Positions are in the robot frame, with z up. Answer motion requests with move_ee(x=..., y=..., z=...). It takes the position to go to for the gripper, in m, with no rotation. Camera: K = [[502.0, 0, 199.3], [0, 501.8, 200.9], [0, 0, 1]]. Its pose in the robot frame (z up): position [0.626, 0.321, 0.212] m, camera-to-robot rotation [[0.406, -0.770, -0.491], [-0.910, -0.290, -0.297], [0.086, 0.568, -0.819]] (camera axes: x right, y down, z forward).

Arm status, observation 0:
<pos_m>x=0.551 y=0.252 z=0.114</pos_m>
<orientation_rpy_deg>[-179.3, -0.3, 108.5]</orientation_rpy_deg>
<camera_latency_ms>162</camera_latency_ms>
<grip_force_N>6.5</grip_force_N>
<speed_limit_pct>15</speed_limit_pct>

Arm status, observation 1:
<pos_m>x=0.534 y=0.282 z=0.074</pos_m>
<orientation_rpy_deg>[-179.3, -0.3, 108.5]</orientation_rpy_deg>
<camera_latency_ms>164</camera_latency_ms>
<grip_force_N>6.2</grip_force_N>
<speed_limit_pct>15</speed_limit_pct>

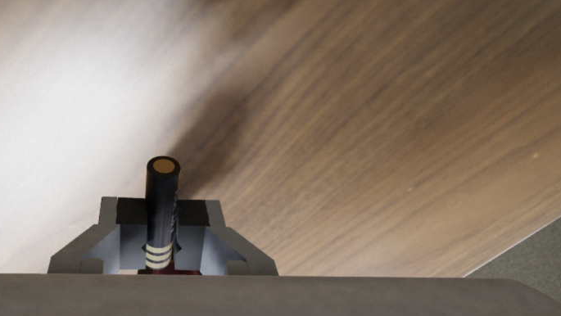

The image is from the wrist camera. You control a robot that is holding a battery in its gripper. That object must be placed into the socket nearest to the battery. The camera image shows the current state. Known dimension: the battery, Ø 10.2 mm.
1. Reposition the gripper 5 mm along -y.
move_ee(x=0.534, y=0.277, z=0.074)
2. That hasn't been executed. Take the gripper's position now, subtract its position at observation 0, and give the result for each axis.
x=-0.017 y=0.030 z=-0.040
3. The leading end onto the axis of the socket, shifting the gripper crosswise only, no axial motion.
move_ee(x=0.536, y=0.274, z=0.070)
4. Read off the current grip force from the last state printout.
6.2 N
